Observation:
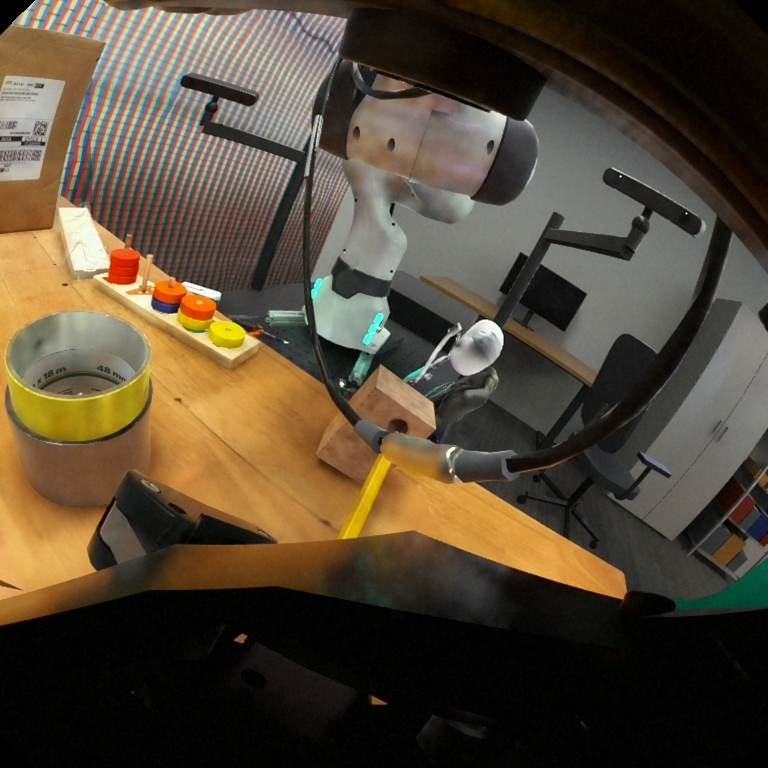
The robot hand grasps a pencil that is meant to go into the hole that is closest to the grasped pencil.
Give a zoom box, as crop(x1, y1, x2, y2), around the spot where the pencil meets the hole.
crop(350, 390, 450, 490)
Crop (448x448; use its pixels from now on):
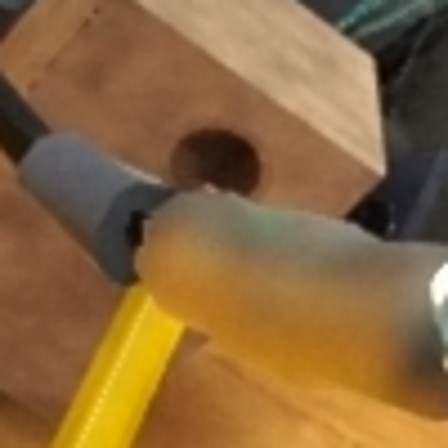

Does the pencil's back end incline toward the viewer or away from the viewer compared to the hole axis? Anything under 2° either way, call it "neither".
away

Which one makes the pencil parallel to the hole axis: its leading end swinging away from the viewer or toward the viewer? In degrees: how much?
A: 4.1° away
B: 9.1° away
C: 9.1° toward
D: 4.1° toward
B

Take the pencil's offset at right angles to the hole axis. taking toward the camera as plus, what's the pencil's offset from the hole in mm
-4 mm

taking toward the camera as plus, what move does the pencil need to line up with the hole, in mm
+4 mm

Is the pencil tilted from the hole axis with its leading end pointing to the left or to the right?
right
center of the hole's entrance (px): (216, 167)
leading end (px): (207, 193)
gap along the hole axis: 1 mm
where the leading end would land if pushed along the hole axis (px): (208, 188)
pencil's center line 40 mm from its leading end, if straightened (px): (196, 371)
